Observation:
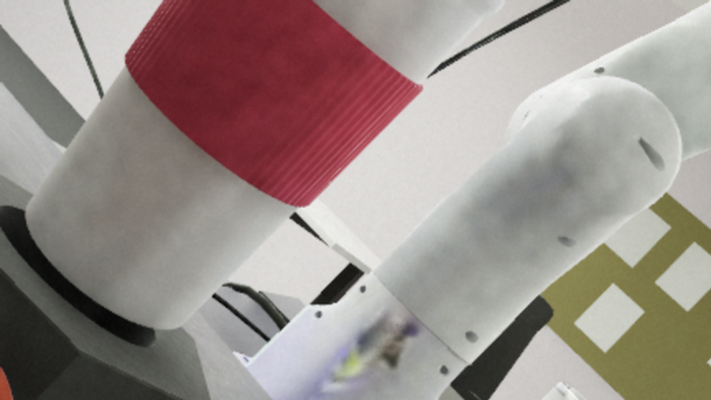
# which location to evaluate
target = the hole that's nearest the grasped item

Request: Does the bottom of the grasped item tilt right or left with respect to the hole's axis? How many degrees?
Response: 4 degrees right

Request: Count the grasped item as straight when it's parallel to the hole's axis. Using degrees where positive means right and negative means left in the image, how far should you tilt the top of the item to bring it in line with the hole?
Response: 4°

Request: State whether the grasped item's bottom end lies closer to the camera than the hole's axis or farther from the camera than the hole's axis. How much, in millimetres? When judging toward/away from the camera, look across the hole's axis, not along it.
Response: Can't tell exactly from this view: probably between 5 mm closer and 5 mm farther. A closer look or another angle would help.

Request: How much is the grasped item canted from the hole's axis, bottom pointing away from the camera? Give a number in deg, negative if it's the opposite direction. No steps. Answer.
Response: +8

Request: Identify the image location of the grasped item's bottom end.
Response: (106, 266)

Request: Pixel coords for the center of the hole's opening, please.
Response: (79, 275)

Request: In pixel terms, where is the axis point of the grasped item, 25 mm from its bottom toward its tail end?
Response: (150, 213)

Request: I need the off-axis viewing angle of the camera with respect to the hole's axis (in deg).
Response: 76

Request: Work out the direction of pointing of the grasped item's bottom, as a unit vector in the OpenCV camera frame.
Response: [-0.66, 0.74, 0.16]

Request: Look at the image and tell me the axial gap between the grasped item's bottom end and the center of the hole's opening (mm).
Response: 9

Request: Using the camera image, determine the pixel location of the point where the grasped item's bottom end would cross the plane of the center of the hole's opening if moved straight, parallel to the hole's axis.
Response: (87, 284)

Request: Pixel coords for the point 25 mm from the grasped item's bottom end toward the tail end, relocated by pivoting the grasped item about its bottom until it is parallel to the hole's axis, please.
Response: (155, 215)

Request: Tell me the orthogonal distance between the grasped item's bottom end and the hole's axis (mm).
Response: 5
